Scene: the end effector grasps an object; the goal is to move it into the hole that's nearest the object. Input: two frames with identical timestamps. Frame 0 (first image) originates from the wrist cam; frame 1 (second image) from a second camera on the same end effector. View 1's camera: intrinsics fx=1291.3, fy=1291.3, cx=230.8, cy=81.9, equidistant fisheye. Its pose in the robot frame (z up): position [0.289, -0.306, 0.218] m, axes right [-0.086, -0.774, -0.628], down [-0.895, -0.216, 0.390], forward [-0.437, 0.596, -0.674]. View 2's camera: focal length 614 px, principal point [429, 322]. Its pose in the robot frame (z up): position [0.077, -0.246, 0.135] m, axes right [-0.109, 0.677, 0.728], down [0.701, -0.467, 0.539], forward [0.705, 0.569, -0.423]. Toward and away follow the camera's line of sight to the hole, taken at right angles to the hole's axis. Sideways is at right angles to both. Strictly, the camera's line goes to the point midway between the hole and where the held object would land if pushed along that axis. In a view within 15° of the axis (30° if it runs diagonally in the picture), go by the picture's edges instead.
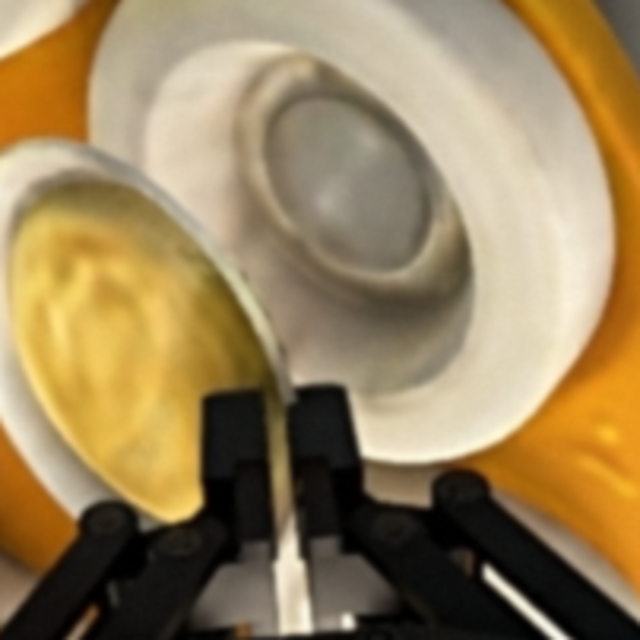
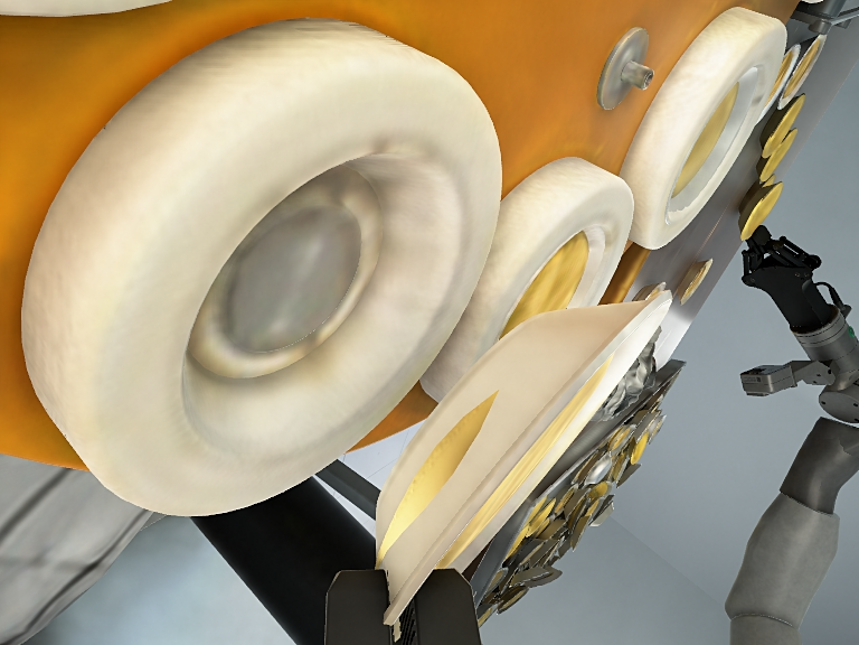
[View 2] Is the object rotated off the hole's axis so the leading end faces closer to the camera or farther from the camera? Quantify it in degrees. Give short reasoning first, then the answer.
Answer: If it were straight, the object would be seen about 73° from end-on
It's seen about 79° from end-on
Its rear end leans 79 - 73 = 6° farther from the camera, so its leading end points closer to the camera
=> 6° closer

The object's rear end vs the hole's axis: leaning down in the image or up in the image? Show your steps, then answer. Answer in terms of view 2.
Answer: Leading end at [468, 416]
10 mm back along its center line: [511, 453]
If it were straight, that would be at [512, 451]
The difference has a component of 2.2 px down in the image
At about 5.8 px/mm, that's 2.2 / 5.8 = 0.4 mm
Its rear end leans asin(0.4 / 10) = 2° that way, so its leading end points up in the image
=> down

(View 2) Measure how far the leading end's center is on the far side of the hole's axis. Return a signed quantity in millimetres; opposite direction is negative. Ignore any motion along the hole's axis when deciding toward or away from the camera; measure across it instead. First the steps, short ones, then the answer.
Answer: View 2: leading end at [468, 416], hole at [341, 315]
View 1: leading end at [173, 335], hole at [300, 229]
Let g be the gap along the axis, d the offset away from view 2's camera, and s the offset downward in view 2
s ≈ -0.1 mm
In view 2 it looks 28.9 mm out along the axis: 0.85 g + 0.53 d = 28.9
In view 1 it looks 0.9 mm across the axis (down is positive): -0.98 d + 0.21 s = 0.9
Solving: g = 34.6 mm, d = -0.9 mm
=> -0.9
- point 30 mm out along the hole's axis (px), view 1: [189, 316]
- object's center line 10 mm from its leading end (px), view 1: [129, 361]
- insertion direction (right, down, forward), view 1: [0.63, -0.39, 0.67]
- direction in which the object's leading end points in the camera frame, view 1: [0.65, -0.29, 0.70]
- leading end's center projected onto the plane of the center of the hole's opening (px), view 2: [340, 313]
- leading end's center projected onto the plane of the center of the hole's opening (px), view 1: [302, 234]
